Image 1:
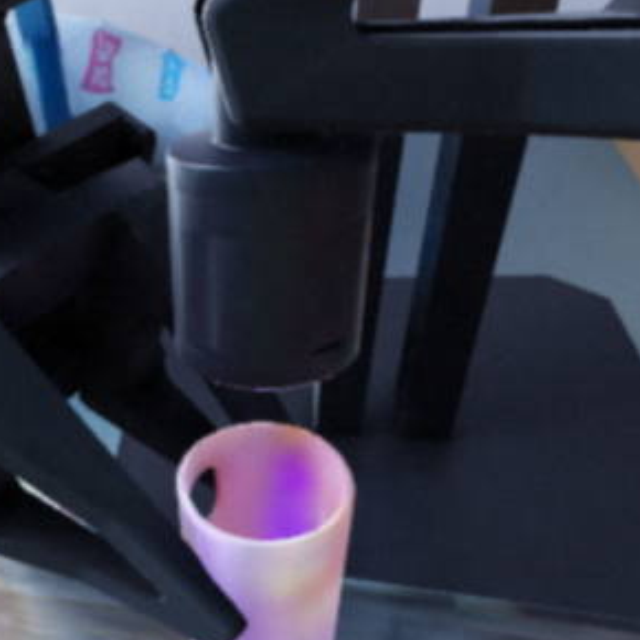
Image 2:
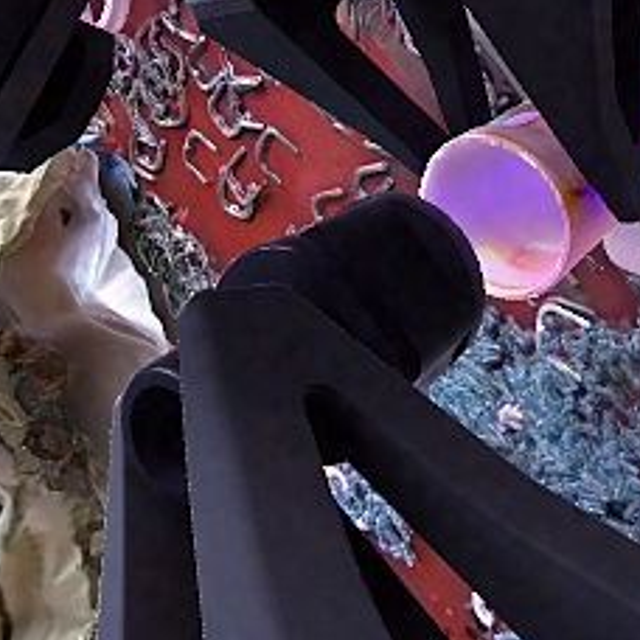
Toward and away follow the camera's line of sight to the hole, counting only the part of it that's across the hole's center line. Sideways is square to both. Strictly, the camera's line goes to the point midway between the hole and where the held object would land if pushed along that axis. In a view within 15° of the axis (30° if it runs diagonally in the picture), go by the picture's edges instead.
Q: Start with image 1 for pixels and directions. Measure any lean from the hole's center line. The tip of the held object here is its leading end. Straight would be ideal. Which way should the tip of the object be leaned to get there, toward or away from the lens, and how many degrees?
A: Away from the lens, 10°
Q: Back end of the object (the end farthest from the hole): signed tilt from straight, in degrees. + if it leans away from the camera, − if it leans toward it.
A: 10°
